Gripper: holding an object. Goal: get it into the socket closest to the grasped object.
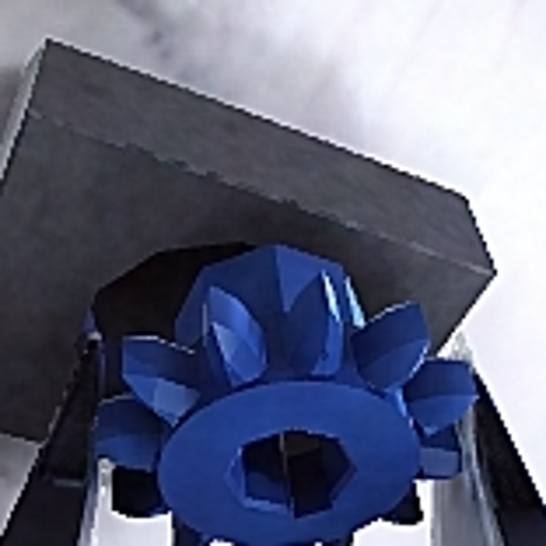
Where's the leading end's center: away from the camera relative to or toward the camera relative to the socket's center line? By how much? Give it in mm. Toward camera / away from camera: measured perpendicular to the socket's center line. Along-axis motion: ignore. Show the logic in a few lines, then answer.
Leading end at [269, 317], socket at [217, 356]
Gap along the axis ≈ 6.3 mm
Pushed straight in, it lands at [266, 290]
Its miss has a component of 61.8 px toward the camera
Scale that way ≈ 4.74 px/mm
Offset = 61.8 / 4.74 = 13.0 mm
=> Toward, 13.0 mm
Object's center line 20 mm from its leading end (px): [282, 416]
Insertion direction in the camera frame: [-0.17, -0.62, 0.77]
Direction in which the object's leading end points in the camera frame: [-0.17, -0.63, 0.76]
